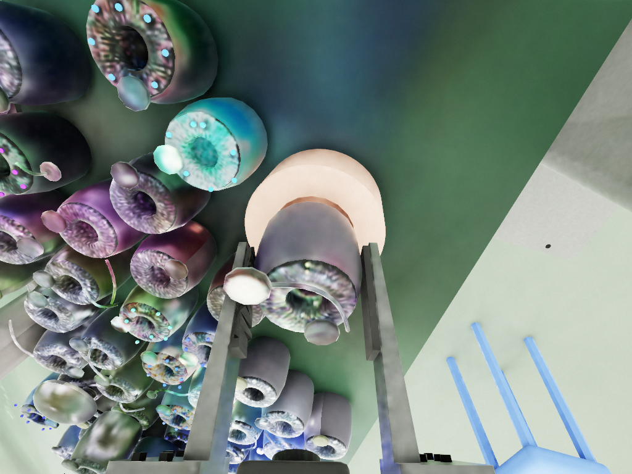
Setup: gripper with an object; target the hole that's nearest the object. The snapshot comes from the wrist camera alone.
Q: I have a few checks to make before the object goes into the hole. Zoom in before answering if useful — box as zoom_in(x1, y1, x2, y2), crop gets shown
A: zoom_in(200, 70, 480, 350)
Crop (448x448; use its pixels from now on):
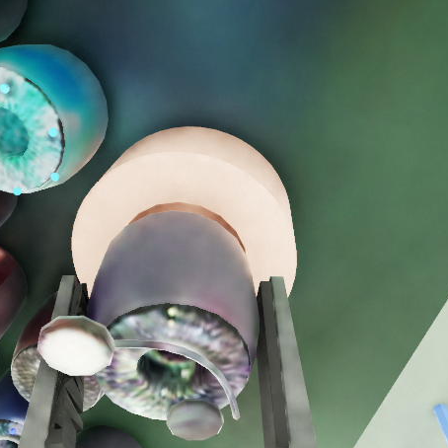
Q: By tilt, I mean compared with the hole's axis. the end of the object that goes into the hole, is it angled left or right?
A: left
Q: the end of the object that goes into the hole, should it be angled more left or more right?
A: right
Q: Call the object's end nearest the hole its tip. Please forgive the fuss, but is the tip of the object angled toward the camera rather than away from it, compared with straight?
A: Yes
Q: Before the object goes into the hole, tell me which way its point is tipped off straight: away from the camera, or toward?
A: Toward
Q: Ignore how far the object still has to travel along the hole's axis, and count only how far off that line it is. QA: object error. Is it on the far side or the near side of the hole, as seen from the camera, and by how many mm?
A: Near side, 9.5 mm
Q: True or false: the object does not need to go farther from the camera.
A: False
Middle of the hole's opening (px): (180, 264)
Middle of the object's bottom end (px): (175, 270)
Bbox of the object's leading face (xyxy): [106, 208, 245, 322]
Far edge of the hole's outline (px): (165, 315)
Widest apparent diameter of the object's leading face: 139 px
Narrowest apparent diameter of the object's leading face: 113 px
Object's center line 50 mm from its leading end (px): (170, 381)
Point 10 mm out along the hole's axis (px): (176, 277)
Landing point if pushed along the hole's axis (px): (184, 243)
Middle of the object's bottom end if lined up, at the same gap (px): (172, 293)
